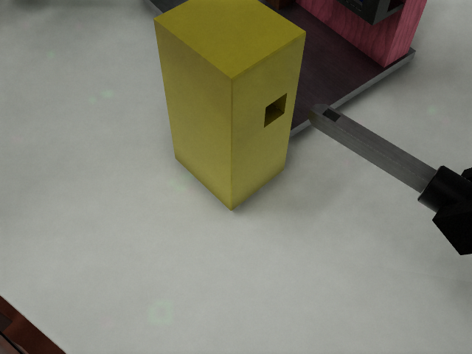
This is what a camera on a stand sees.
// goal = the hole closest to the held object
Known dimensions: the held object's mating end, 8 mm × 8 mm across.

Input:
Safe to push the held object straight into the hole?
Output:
Not yet. Swing the held object's tail end 5° down in the image and 8° towards the camera, pivoting on its leading end. Shift the held object 9.5 mm down in the image and 2.4 mm towards the camera. Then push it straight in.
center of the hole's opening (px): (275, 110)
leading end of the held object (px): (311, 110)
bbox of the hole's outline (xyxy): [263, 92, 287, 127]
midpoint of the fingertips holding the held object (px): (460, 211)
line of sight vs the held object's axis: 75°
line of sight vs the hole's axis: 64°
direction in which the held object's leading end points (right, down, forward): [-0.78, -0.55, 0.30]
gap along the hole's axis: 12.9 mm
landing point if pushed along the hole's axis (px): (290, 94)
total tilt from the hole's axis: 9°
